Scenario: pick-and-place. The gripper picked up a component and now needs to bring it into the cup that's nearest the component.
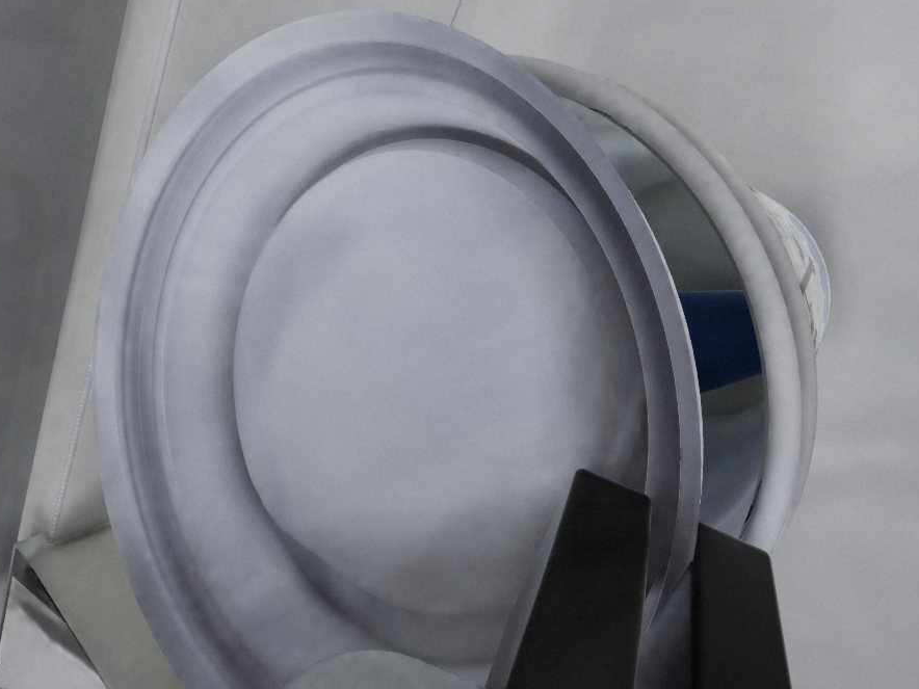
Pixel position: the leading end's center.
(406,390)
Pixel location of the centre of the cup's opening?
(458,374)
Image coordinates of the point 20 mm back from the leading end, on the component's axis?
(301,410)
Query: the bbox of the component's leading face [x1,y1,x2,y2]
[236, 125, 668, 662]
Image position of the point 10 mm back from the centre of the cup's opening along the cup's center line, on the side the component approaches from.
(415,388)
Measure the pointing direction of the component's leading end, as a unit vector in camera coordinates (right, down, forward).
[0.58, 0.00, 0.81]
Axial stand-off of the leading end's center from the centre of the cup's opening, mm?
7.2 mm
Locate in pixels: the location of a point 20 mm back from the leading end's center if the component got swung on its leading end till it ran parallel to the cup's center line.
(299,424)
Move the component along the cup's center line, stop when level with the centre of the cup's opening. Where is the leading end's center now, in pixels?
(437,380)
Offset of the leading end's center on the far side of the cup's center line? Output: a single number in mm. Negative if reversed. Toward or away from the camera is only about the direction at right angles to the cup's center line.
+4.1
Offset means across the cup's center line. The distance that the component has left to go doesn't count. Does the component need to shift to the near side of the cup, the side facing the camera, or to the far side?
near
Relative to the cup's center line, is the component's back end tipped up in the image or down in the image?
up
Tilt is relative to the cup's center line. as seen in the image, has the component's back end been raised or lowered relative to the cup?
it's been raised.
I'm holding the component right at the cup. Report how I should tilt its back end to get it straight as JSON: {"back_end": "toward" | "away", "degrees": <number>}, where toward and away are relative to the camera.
{"back_end": "away", "degrees": 3}
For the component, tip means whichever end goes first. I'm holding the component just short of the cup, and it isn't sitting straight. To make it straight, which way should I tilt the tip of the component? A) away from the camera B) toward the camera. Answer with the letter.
B
